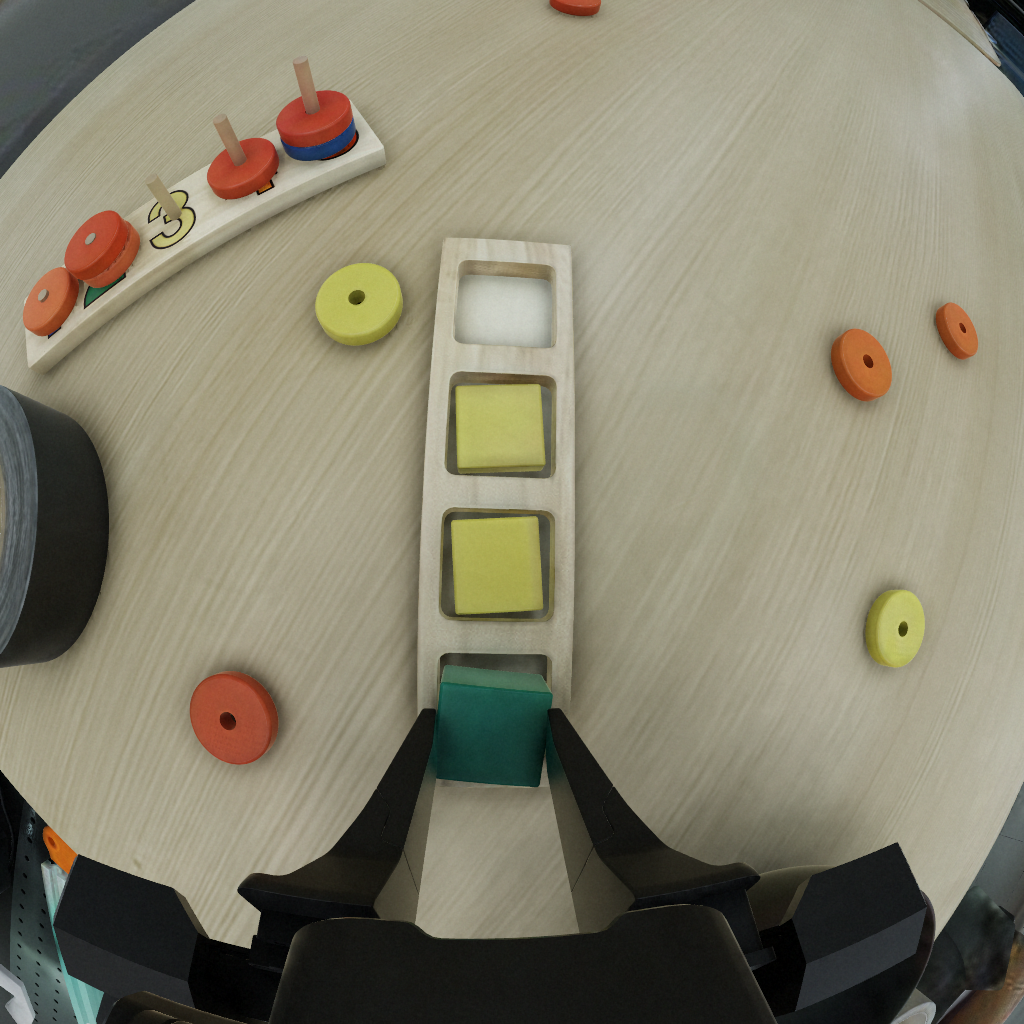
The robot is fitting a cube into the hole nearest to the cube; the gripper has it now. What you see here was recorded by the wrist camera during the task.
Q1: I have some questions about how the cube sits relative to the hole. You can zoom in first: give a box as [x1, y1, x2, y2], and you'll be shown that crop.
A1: [420, 620, 640, 840]
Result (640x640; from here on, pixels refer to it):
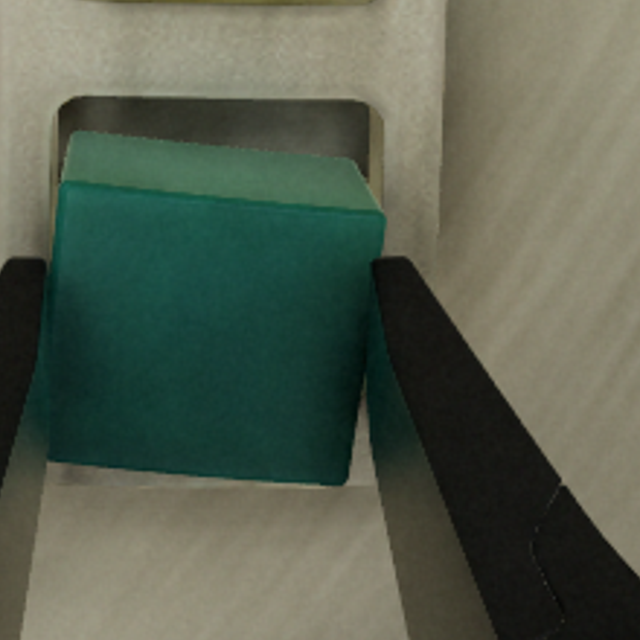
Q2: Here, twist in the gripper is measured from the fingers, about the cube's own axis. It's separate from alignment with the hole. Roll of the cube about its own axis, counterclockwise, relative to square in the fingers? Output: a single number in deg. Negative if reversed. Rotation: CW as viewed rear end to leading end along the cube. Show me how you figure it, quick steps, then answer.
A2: Across its leading end, its midline runs from (57, 255) to (339, 283)
Square in the fingers, that would run from (56, 270) to (340, 268)
So it's rolled about 6° clockwise
Final answer: -6
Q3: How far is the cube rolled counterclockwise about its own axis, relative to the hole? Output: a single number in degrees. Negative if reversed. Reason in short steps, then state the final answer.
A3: Across its leading end, its midline runs from (57, 255) to (339, 283)
Matched to the hole, that would run from (56, 267) to (340, 271)
So it's rolled about 5° clockwise
Final answer: -5
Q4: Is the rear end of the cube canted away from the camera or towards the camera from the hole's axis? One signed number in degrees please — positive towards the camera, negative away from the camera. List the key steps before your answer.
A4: If it were straight, the cube would be seen about 15° from end-on
It's seen about 18° from end-on
Its rear end leans 18 - 15 = 3° away from the camera, so its leading end points towards the camera
Final answer: -3
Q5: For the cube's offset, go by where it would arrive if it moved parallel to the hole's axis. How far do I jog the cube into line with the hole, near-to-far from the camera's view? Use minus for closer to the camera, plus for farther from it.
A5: -0.8 mm
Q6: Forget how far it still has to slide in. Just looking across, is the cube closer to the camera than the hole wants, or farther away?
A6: farther away
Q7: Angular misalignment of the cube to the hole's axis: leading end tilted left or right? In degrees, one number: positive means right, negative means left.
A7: 0
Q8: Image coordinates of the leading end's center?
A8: (199, 271)
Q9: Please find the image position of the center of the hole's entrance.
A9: (215, 256)
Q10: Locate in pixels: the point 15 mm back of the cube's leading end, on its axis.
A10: (203, 313)
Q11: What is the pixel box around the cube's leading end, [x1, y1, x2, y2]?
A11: [45, 127, 356, 403]
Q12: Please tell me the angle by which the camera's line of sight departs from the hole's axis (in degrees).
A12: 15
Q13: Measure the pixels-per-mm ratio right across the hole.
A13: 8.3
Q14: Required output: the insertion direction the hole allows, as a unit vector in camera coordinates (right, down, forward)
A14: [-0.07, 0.12, 0.99]
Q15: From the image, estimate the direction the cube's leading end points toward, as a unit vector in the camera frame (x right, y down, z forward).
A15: [-0.08, 0.07, 0.99]
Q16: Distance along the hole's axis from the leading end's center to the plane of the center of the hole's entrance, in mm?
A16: 2.9 mm
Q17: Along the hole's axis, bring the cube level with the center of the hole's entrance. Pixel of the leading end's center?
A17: (198, 264)
